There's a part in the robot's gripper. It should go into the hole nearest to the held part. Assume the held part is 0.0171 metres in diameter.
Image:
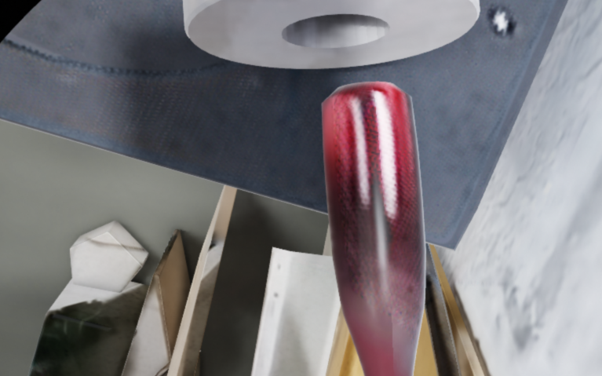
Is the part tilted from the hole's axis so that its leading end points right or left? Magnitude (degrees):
0°
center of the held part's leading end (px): (365, 87)

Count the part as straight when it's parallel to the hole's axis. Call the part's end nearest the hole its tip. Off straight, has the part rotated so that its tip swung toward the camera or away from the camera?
Toward the camera
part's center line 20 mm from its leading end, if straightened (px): (375, 197)
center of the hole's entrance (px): (335, 32)
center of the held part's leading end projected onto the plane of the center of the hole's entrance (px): (361, 39)
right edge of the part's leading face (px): (404, 84)
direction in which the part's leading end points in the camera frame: [-0.08, -1.00, 0.05]
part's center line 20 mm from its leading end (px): (374, 197)
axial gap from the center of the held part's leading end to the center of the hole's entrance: 0.009 m

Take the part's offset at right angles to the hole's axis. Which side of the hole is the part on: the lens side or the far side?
the far side

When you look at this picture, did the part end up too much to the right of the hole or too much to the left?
right

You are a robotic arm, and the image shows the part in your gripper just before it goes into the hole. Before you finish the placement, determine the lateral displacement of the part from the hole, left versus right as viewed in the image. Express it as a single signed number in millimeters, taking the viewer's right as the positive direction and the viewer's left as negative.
+4 mm
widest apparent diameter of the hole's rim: 109 px
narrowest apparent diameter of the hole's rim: 33 px
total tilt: 2°
